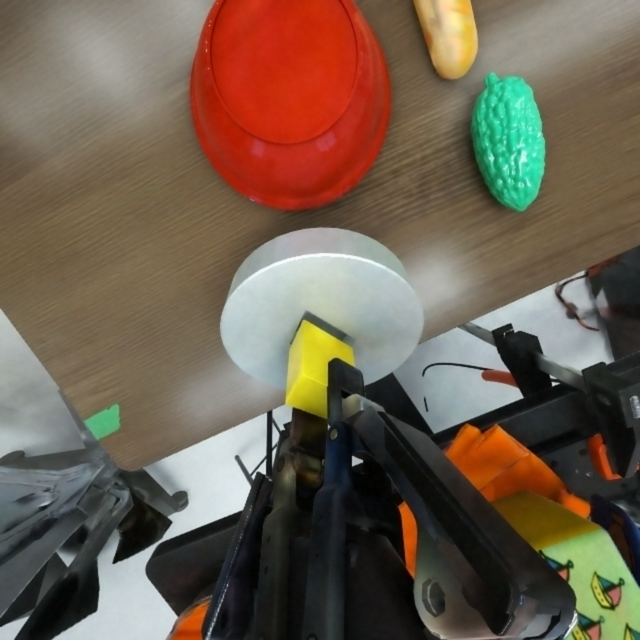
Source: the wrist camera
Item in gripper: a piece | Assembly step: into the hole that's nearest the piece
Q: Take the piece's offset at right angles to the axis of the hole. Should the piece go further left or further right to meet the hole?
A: right
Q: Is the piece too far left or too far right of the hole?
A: left
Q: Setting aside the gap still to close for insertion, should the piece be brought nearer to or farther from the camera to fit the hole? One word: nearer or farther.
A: nearer
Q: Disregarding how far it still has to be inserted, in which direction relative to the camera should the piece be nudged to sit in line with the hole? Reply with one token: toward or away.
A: toward
